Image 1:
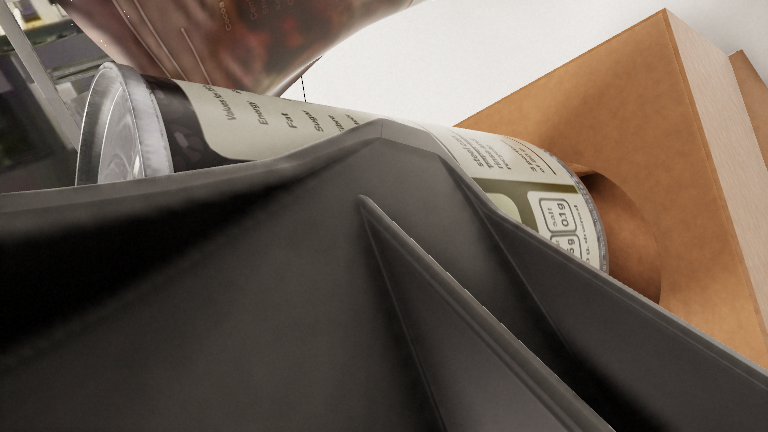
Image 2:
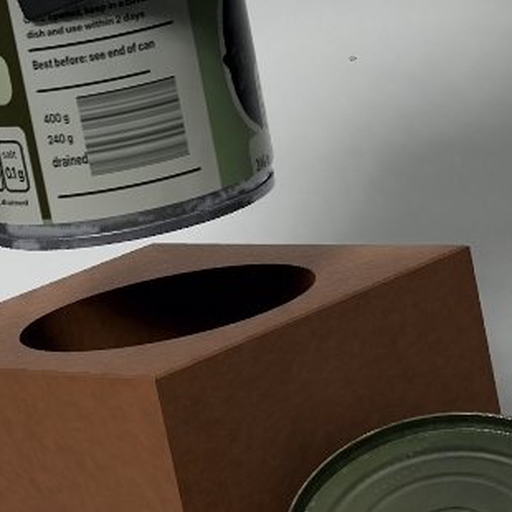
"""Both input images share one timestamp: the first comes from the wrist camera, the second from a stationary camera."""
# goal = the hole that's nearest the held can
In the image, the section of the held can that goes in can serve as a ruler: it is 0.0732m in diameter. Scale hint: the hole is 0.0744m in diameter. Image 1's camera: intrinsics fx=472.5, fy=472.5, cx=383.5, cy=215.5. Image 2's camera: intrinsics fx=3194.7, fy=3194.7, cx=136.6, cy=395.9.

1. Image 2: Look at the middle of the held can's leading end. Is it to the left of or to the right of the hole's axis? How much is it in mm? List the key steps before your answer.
Leading end at (131, 208), hole at (167, 306)
Gap along the axis ≈ 25.0 mm
Pushed straight in, it lands at (152, 306)
Its miss has a component of 14.2 px left
Scale that way ≈ 4.06 px/mm
Offset = 14.2 / 4.06 = 3.5 mm
Answer: Left, 3.5 mm
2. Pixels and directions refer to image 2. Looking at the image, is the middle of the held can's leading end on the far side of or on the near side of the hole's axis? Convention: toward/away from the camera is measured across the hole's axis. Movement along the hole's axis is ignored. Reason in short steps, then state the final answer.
Image 2: leading end at (131, 208), hole at (167, 306)
Image 1: leading end at (494, 255), hole at (543, 270)
Let g be the gap along the axis, d the offset away from image 2's camera, and s the offset to the right in image 2
s ≈ -3.5 mm
In image 2 it looks 25.3 mm out along the axis: 0.98 g + 0.21 d = 25.3
In image 1 it looks -5.5 mm across the axis (down is positive): -0.83 d + 0.56 s = -5.5
Solving: g = 24.9 mm, d = 4.3 mm
Answer: Far side
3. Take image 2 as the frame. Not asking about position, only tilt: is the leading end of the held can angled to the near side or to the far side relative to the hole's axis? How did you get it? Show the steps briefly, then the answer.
If it were straight, the held can would be seen about 80° from end-on
It's seen about 78° from end-on
Its back end leans 80 - 78 = 2° to the near side, so its leading end points to the far side
Answer: Far side
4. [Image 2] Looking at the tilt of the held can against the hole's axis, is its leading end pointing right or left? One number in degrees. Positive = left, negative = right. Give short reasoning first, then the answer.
Leading end at (131, 208)
30 mm back along its center line: (108, 89)
If it were straight, that would be at (106, 89)
The difference has a component of 1.9 px right
At about 4.12 px/mm, that's 1.9 / 4.12 = 0.5 mm
Its back end leans asin(0.5 / 30) = 1° that way, so its leading end points left
Answer: 1
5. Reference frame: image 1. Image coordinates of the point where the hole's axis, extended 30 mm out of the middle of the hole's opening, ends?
(487, 273)
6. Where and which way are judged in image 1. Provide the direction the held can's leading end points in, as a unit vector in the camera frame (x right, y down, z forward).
[0.78, 0.00, 0.63]
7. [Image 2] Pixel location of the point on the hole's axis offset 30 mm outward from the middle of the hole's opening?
(142, 188)
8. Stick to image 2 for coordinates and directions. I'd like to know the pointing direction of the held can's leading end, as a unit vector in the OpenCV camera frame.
[0.19, 0.95, 0.27]
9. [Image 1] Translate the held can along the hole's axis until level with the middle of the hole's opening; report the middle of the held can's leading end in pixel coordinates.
(540, 254)
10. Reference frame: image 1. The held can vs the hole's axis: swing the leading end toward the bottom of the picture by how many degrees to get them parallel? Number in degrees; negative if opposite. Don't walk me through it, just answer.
2
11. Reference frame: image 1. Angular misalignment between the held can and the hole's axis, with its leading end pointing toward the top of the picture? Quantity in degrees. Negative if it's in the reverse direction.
2
